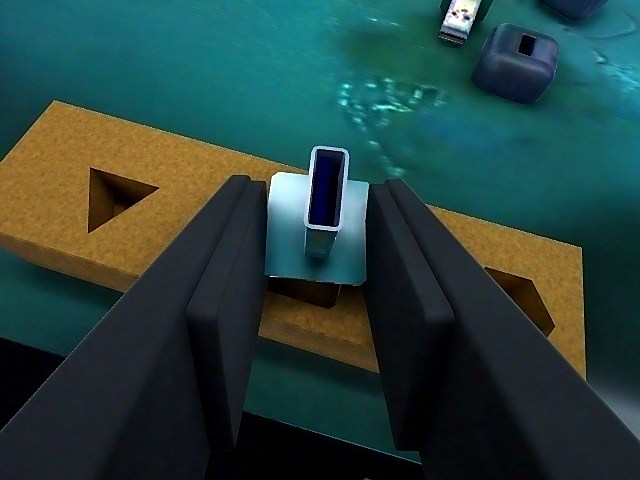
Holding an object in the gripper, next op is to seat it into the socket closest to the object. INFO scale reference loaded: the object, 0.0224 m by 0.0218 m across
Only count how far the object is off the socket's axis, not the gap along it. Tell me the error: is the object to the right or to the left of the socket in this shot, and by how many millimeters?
To the right, 3.3 millimeters
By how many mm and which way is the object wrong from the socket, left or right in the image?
3.3 mm right
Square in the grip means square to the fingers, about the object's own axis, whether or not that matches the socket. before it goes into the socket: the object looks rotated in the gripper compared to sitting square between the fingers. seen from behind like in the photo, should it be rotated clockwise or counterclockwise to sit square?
counterclockwise
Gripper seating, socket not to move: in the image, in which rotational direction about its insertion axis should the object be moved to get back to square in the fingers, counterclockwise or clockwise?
Counterclockwise
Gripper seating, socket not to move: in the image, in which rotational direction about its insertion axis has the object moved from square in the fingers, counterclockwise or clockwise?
Clockwise
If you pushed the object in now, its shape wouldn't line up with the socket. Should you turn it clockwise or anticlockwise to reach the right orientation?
Turn it clockwise.
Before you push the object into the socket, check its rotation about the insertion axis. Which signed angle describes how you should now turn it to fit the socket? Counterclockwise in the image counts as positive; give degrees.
-11°
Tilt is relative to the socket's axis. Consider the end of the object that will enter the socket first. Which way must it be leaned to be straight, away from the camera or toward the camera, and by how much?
Toward the camera, 10°
